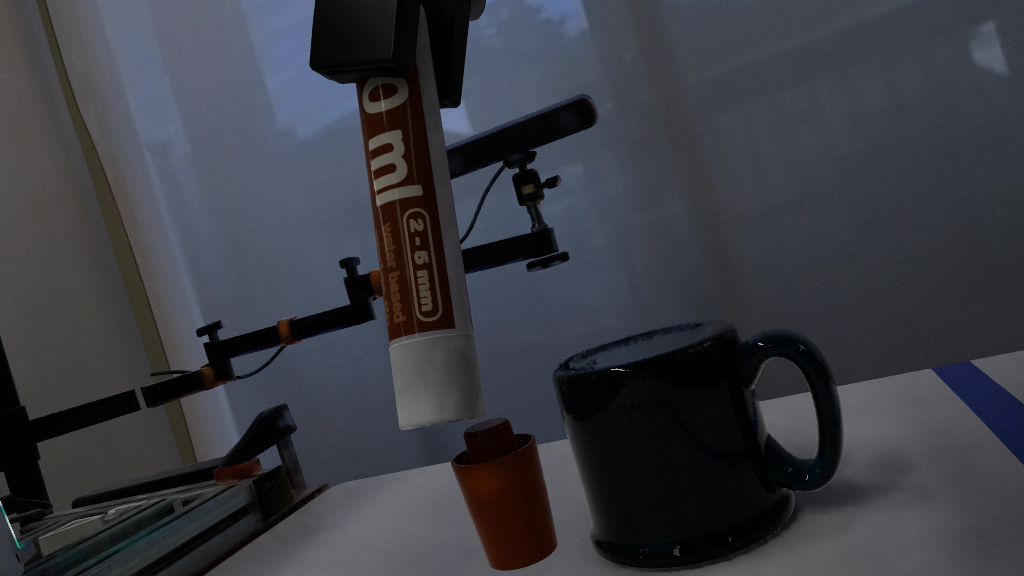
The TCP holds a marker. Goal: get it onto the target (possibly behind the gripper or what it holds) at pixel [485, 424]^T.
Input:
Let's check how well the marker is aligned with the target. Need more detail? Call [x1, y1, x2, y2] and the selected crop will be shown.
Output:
[360, 220, 620, 480]
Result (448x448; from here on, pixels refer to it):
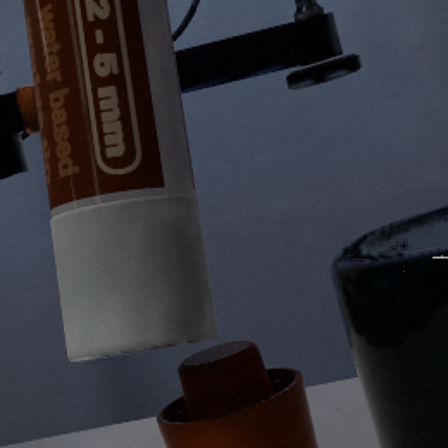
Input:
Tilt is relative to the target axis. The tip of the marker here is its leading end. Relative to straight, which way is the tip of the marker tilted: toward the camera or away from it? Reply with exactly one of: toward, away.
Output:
toward
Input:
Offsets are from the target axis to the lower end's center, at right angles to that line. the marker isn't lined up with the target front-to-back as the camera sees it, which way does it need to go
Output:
back, away from the camera
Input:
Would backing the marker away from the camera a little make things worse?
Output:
No
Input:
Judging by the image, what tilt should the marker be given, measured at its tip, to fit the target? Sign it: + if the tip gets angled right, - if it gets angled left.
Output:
8°
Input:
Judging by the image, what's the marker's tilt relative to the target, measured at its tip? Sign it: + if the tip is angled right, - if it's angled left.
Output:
-8°
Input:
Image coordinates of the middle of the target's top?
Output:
(216, 352)
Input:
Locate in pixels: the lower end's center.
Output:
(144, 349)
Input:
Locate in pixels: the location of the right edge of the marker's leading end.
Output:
(219, 337)
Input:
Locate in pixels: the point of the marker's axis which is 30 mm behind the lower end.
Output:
(109, 99)
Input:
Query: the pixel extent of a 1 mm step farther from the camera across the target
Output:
1.7
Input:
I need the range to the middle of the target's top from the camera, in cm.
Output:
15.3 cm
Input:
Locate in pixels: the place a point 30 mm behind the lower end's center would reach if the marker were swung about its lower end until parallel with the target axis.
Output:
(70, 101)
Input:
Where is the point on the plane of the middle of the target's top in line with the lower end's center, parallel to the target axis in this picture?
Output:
(153, 379)
